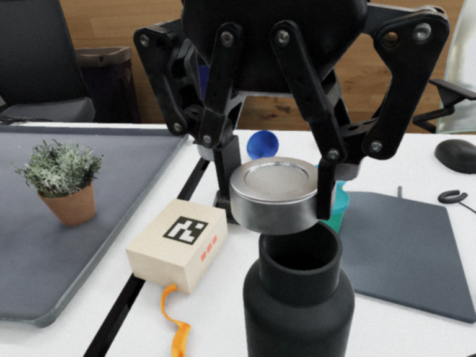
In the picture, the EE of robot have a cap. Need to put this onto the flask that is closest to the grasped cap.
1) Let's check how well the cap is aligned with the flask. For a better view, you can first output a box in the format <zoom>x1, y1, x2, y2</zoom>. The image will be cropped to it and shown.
<zoom>160, 120, 380, 340</zoom>
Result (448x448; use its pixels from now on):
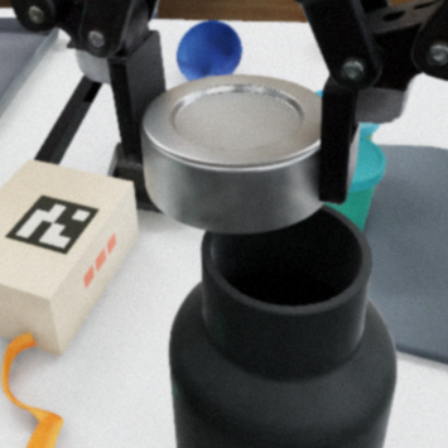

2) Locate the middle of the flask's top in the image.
(285, 248)

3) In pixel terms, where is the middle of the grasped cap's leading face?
(237, 176)

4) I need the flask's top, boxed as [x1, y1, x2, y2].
[200, 194, 372, 314]

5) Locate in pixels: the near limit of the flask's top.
(286, 314)

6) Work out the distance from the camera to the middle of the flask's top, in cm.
19.6 cm

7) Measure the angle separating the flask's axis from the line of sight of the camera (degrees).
47

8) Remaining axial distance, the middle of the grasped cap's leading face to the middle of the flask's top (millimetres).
11.1 mm

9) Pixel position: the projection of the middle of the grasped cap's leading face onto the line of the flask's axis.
(286, 218)

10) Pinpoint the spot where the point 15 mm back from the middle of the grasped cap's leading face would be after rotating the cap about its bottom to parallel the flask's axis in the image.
(237, 136)

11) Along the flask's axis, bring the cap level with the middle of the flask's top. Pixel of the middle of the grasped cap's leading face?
(237, 204)

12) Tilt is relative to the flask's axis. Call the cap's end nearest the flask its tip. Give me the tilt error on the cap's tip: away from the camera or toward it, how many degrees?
Toward the camera, 4°

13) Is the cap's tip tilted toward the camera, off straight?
Yes.

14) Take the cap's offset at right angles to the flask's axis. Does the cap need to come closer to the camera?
Yes.

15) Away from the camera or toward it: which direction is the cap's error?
Away from the camera.
